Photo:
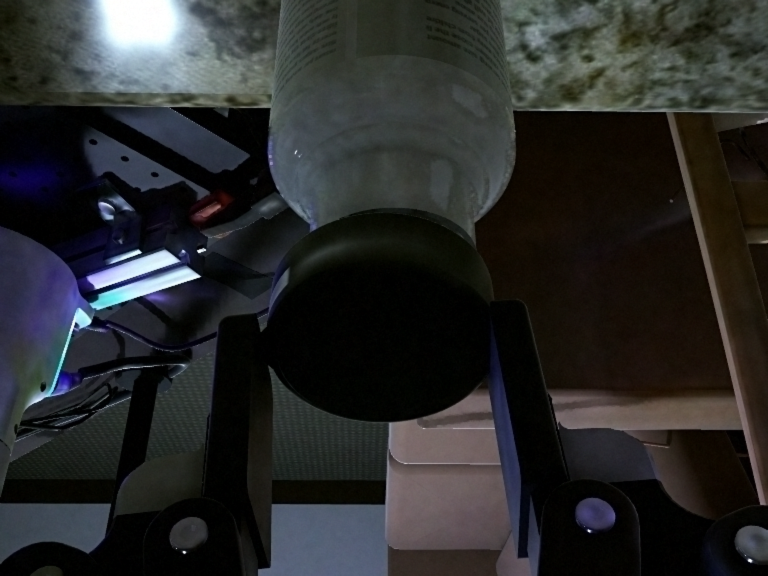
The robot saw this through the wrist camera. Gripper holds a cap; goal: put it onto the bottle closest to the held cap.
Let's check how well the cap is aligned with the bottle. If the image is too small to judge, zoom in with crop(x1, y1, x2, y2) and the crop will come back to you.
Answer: crop(270, 140, 610, 480)
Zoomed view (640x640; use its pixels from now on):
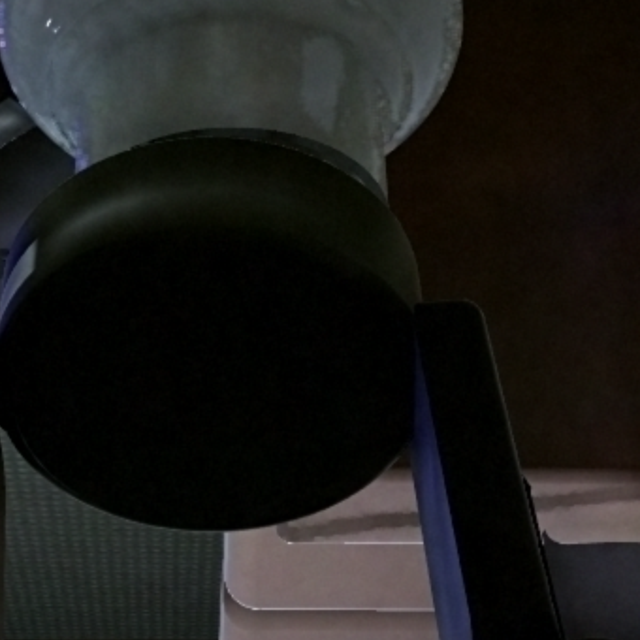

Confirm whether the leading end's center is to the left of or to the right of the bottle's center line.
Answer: Left

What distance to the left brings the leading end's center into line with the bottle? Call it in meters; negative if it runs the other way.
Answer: -0.002

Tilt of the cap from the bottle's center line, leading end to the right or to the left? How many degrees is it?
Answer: Left, 1°

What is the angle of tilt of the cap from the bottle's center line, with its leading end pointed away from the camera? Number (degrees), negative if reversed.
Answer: 14
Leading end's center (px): (211, 296)
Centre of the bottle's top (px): (230, 224)
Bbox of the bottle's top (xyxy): [73, 127, 389, 306]
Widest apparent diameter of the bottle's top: 316 px
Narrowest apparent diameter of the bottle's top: 178 px
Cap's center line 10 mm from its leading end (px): (211, 371)
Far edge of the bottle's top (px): (230, 307)
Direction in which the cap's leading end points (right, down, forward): [-0.01, -0.69, 0.73]
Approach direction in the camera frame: [0.00, -0.84, 0.54]
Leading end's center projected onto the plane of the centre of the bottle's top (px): (211, 225)
